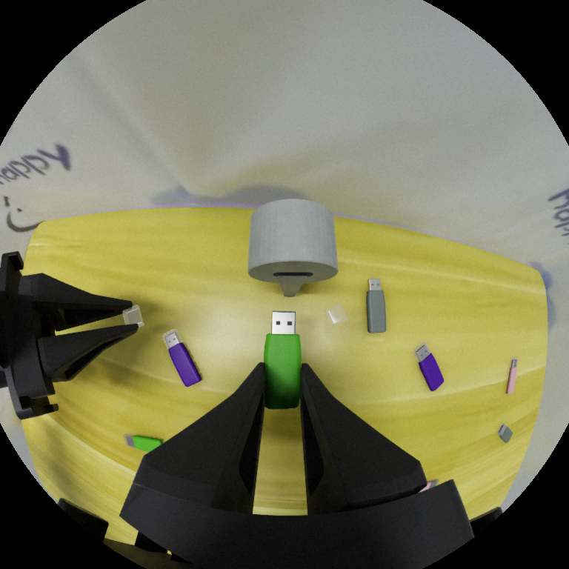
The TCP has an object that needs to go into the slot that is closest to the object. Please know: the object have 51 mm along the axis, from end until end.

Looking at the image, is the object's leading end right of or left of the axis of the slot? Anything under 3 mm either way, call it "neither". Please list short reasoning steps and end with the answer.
Leading end at [283, 311], slot at [293, 274]
Gap along the axis ≈ 19.3 mm
Pushed straight in, it lands at [283, 274]
Its miss has a component of 9.6 px left
Scale that way ≈ 1.9 px/mm
Offset = 9.6 / 1.9 = 5.1 mm
Answer: left
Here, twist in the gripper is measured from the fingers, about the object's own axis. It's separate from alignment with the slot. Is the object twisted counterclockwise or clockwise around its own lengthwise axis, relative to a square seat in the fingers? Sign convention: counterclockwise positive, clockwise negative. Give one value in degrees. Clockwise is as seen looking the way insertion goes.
-8
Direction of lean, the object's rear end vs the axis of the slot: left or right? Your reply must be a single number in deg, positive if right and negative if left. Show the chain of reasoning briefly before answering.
Leading end at [283, 311]
50 mm back along its center line: [281, 406]
If it were straight, that would be at [283, 406]
The difference has a component of 2.5 px left
At about 1.94 px/mm, that's 2.5 / 1.94 = 1.3 mm
Its rear end leans asin(1.3 / 50) = 1° that way, so its leading end points right
Answer: -1
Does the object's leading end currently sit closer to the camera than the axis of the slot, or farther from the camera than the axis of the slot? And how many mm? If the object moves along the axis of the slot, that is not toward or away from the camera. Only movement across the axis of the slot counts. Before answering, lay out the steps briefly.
Leading end at [283, 311], slot at [293, 274]
Gap along the axis ≈ 19.3 mm
Pushed straight in, it lands at [283, 274]
Its miss has a component of 0.0 px farther from the camera
Scale that way ≈ 0.47 px/mm
Offset = 0.0 / 0.47 = 0.0 mm
Answer: 0.0 mm
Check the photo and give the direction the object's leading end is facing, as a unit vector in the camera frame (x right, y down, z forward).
[0.02, -0.98, 0.21]
